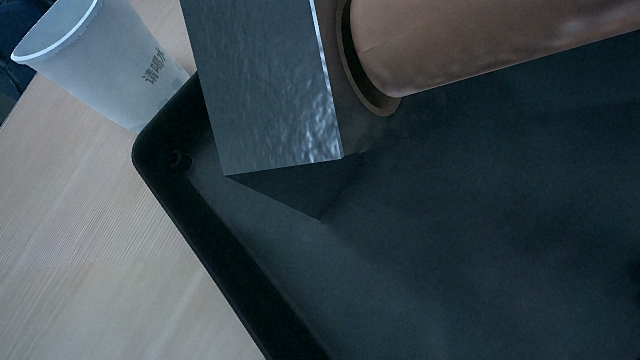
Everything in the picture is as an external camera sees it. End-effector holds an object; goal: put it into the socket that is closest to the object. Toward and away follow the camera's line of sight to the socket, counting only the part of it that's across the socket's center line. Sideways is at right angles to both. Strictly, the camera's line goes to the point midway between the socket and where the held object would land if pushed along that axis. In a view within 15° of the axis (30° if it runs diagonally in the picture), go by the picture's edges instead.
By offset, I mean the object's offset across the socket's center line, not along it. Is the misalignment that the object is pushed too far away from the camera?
No
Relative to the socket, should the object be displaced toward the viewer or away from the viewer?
Away from the viewer
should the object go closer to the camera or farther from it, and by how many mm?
farther from the camera, 0.9 mm
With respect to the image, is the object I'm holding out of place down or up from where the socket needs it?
up
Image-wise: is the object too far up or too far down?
Too far up
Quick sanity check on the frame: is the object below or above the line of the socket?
Above
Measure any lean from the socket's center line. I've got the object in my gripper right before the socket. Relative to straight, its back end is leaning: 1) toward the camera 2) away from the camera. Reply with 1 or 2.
1
